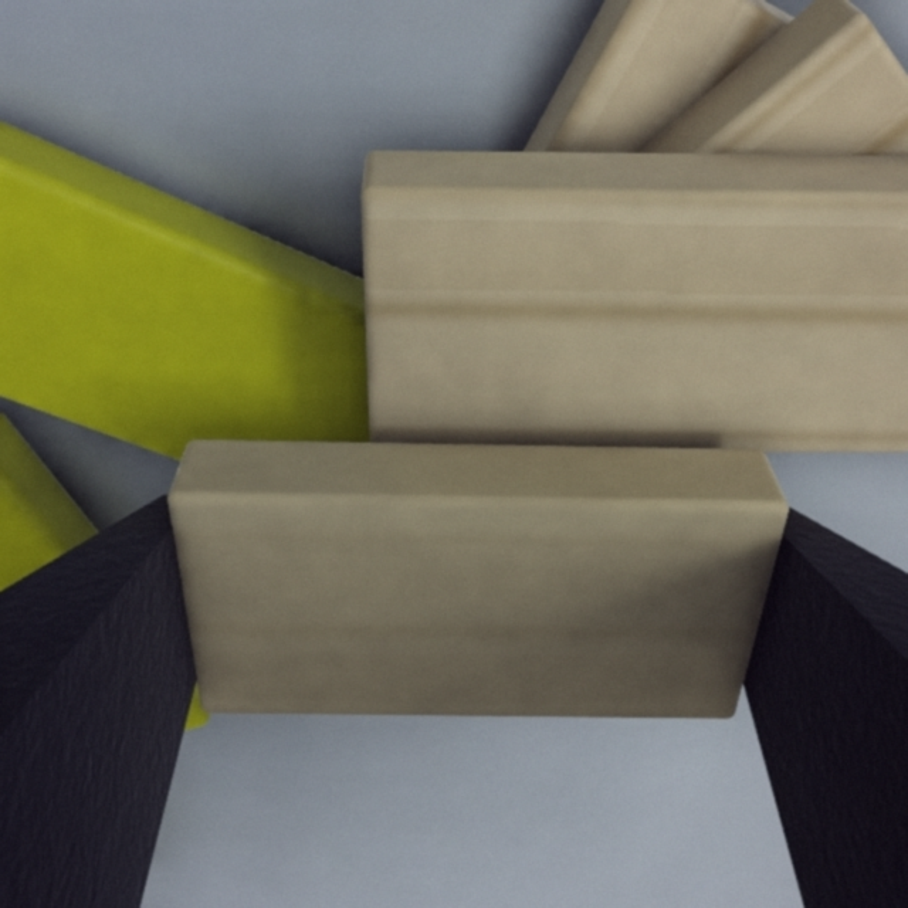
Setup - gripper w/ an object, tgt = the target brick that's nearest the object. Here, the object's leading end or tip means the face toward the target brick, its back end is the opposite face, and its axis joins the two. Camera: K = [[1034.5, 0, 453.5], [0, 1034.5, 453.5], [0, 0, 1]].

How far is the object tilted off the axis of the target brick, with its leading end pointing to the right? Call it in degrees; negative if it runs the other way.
0
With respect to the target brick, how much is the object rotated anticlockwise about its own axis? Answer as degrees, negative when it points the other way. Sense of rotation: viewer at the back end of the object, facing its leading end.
0
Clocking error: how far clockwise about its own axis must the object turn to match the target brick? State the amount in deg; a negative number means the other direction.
0
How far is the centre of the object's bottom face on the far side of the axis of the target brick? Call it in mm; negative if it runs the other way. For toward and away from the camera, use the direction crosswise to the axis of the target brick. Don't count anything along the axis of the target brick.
13.8
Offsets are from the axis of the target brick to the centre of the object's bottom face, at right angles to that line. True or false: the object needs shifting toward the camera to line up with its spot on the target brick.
True
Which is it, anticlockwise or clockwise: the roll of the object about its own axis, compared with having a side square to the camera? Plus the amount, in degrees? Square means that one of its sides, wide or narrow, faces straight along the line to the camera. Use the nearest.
Clockwise, 4°
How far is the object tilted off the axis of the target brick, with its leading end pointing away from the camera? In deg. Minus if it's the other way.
3
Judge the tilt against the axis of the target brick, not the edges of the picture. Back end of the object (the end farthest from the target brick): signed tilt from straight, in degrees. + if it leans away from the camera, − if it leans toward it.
-3°
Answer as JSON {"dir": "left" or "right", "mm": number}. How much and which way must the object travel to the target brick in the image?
{"dir": "right", "mm": 15.8}
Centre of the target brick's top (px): (663, 336)
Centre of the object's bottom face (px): (472, 554)
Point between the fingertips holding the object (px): (473, 545)
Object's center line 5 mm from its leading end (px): (474, 600)
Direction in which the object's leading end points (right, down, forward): [-0.01, -0.56, 0.83]
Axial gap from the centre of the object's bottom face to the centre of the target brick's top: 3.2 mm
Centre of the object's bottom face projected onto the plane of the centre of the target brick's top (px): (470, 526)
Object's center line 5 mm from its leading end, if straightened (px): (475, 603)
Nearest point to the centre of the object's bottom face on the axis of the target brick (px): (672, 361)
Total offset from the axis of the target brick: 21.0 mm
